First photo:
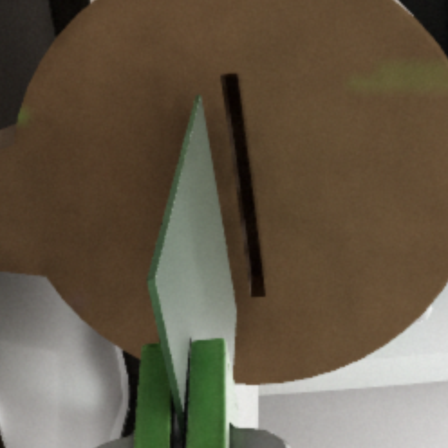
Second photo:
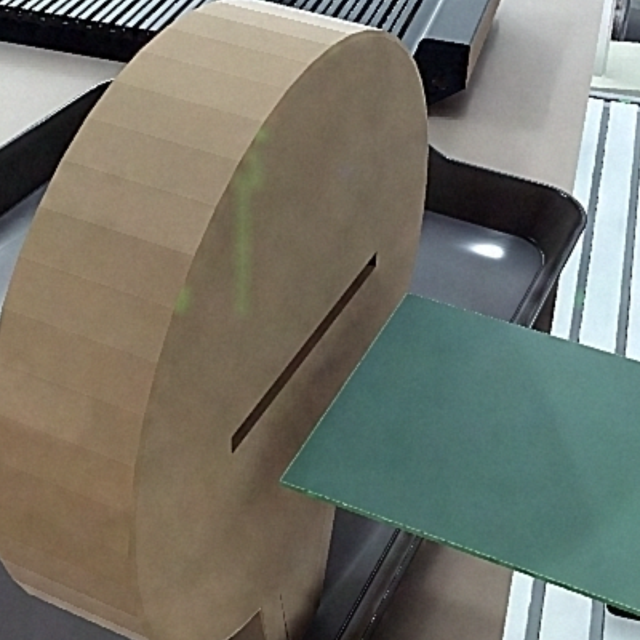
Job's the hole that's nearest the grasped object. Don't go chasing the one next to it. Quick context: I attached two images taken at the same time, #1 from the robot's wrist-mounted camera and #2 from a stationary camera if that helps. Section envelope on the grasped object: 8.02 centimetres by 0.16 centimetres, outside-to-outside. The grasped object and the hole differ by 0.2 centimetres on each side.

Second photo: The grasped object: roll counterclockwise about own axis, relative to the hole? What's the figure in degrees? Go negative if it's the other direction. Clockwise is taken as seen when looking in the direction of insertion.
1.0
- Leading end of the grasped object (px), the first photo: (217, 208)
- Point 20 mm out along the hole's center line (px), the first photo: (242, 215)
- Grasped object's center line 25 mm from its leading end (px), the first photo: (213, 242)

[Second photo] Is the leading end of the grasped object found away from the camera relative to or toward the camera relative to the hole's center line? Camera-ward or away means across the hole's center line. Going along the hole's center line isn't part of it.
Away
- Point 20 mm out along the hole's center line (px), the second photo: (381, 365)
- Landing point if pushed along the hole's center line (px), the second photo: (312, 365)
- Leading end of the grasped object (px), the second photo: (349, 378)
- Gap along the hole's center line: 11.0 mm
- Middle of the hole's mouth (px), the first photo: (244, 191)

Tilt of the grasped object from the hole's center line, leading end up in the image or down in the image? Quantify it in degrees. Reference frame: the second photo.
Down, 0.9 degrees
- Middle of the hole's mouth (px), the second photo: (311, 342)
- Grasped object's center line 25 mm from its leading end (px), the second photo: (438, 407)

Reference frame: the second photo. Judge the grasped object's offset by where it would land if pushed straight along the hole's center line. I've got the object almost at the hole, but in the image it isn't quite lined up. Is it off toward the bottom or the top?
bottom

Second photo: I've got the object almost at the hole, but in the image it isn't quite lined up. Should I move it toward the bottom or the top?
top
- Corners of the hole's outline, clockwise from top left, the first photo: (220, 74), (237, 72), (265, 296), (250, 297)
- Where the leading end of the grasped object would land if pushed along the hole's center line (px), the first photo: (219, 196)
